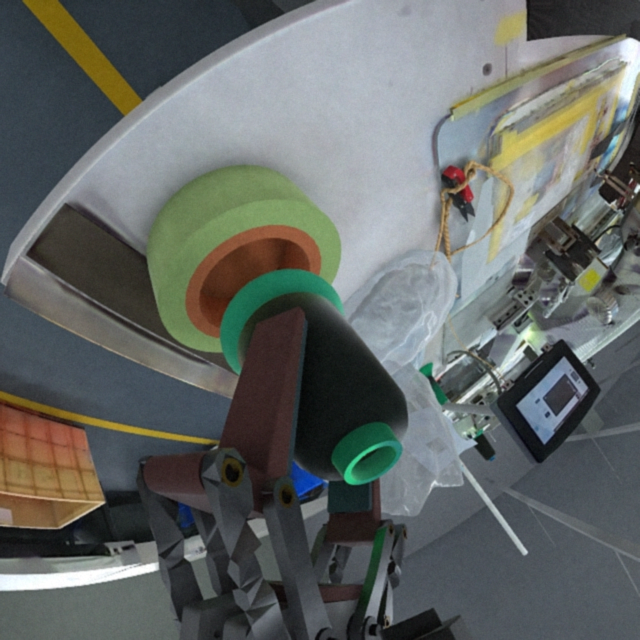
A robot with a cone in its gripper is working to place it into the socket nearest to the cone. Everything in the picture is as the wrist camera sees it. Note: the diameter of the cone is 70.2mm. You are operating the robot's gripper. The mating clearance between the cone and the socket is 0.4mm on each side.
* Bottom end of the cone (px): [283, 330]
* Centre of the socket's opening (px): [256, 288]
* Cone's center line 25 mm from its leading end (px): [299, 356]
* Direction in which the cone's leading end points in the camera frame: [-0.38, -0.46, 0.80]
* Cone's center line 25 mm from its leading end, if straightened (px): [305, 367]
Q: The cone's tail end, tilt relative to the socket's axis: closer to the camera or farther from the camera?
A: Closer
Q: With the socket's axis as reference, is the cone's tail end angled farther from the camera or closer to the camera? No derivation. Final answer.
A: Closer
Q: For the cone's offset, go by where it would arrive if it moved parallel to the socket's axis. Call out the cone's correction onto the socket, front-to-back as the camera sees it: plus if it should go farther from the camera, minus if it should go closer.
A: -4.1 mm
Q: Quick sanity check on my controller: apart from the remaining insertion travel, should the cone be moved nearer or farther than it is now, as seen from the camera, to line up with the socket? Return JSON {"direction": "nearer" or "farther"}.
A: {"direction": "nearer"}
